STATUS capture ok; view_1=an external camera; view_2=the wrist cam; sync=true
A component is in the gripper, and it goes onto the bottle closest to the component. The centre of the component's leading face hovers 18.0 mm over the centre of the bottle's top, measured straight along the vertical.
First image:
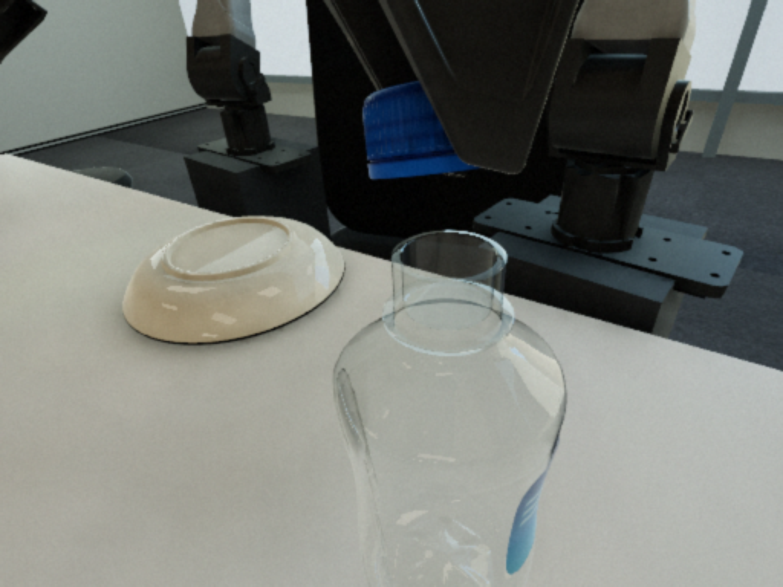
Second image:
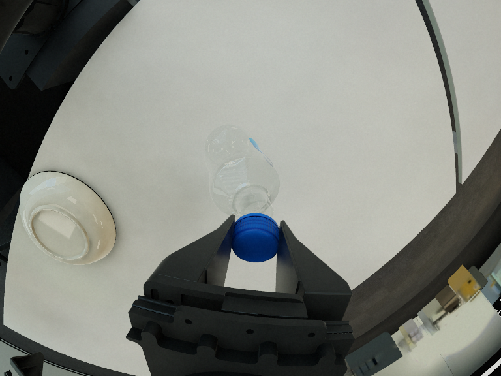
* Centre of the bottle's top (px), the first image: (448, 253)
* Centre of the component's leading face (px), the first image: (441, 170)
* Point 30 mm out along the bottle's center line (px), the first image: (450, 118)
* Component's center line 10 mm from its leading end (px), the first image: (437, 122)
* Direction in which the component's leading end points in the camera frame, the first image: [0.11, 0.95, 0.28]
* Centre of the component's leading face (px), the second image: (256, 231)
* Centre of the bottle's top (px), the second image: (257, 214)
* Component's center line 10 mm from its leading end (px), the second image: (255, 241)
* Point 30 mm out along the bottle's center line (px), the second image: (268, 241)
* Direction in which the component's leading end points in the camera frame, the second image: [0.06, -0.52, 0.85]
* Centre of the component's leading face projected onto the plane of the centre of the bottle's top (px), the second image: (249, 215)
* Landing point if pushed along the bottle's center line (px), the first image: (441, 243)
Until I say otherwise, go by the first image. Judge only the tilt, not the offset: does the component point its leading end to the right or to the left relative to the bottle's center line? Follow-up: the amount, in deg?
5 degrees right
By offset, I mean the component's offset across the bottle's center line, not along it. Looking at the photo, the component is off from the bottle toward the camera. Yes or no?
No
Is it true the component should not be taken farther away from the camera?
Yes
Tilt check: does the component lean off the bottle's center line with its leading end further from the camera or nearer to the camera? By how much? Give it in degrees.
16 degrees nearer
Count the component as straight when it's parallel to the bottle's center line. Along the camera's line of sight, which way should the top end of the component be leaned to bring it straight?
Toward the camera
